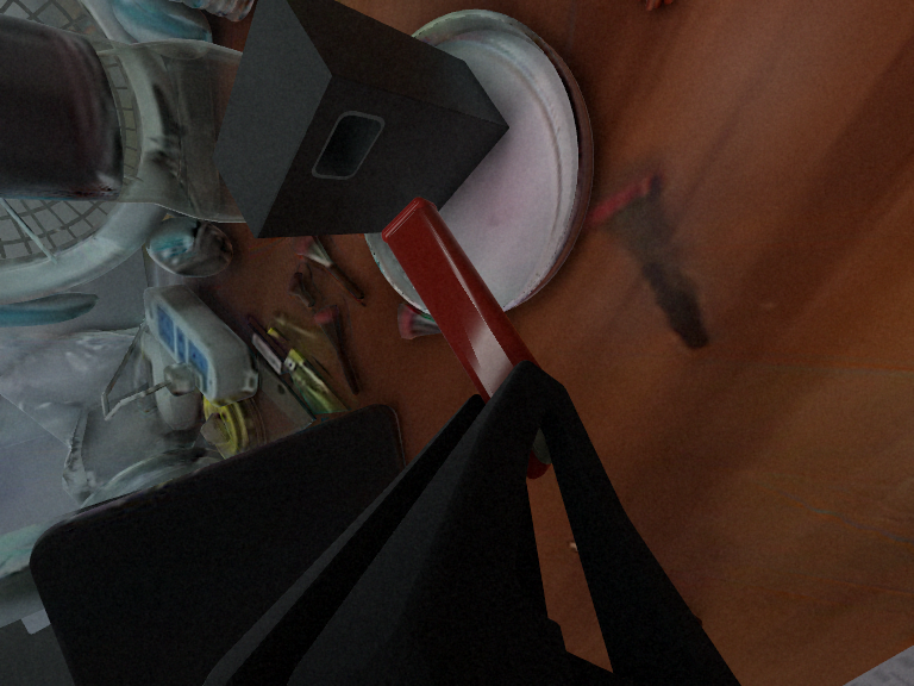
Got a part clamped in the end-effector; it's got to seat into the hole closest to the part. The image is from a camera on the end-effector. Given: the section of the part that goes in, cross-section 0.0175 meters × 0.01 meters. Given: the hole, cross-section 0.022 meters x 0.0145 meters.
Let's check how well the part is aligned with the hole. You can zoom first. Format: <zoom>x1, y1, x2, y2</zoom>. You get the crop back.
<zoom>220, 60, 570, 410</zoom>
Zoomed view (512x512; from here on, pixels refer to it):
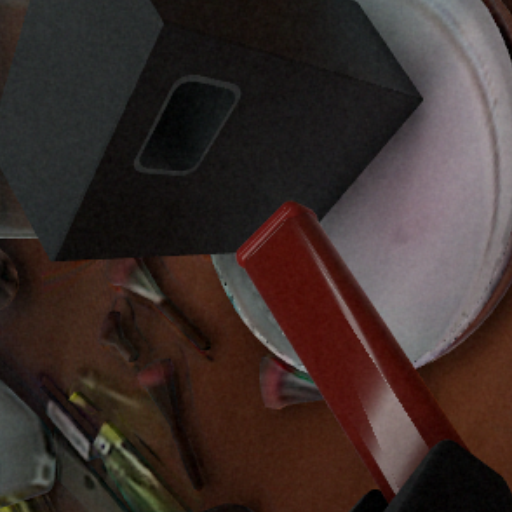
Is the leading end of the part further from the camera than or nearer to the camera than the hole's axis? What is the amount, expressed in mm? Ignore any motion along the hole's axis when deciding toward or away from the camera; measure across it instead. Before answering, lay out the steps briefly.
Leading end at (270,229), hole at (186,129)
Gap along the axis ≈ 25.6 mm
Pushed straight in, it lands at (210,130)
Its miss has a component of 13.5 px further from the camera
Scale that way ≈ 3.26 px/mm
Offset = 13.5 / 3.26 = 4.1 mm
=> further, 4.1 mm
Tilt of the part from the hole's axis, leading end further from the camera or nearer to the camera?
further
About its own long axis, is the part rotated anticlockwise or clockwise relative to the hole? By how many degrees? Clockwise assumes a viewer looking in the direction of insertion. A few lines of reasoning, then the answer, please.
Across its leading end, its midline runs from (242,257) to (300,200)
Matched to the hole, that would run from (250,257) to (292,198)
So it's rolled about 16° clockwise
=> clockwise, 16 degrees
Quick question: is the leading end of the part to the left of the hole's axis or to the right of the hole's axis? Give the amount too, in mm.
right, 4.1 mm
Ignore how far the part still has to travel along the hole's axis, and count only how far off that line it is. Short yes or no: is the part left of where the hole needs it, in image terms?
No
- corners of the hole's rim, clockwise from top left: (180,78), (240,91), (192,172), (134,167)
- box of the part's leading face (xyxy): [228, 193, 312, 261]
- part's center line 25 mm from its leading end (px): (333,328)
